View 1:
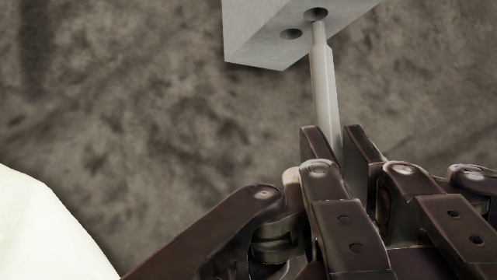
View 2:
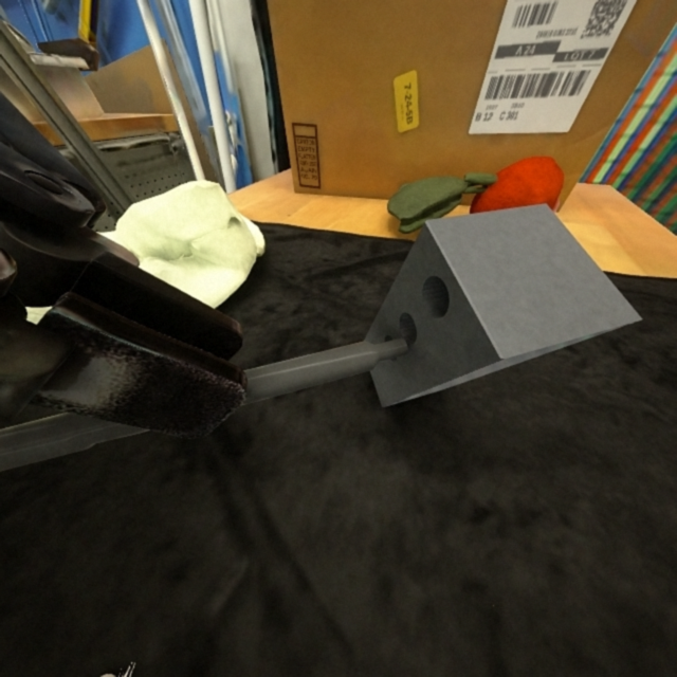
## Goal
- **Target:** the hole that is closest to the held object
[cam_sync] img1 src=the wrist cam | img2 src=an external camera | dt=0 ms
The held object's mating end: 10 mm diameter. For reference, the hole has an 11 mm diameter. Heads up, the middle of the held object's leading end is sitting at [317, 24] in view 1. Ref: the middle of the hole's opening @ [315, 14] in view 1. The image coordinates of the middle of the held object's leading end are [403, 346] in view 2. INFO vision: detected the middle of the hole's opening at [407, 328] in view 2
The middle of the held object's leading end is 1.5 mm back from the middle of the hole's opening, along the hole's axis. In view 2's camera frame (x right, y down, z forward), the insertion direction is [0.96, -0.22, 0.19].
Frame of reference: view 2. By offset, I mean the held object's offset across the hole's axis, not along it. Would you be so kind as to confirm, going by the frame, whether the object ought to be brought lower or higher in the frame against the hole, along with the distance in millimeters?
Higher, 5.5 mm
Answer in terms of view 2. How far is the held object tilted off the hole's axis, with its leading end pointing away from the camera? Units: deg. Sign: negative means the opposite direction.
-1
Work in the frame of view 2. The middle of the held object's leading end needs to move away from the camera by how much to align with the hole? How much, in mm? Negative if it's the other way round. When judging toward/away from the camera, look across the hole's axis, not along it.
-2.9
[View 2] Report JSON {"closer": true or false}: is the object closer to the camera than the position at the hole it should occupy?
{"closer": false}
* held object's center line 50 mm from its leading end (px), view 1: [328, 133]
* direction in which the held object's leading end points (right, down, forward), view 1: [-0.05, -0.97, 0.23]
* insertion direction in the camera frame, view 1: [-0.06, -0.97, 0.24]
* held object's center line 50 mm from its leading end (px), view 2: [255, 384]
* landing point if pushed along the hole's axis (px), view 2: [407, 345]
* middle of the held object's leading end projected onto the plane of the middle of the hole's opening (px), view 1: [317, 21]
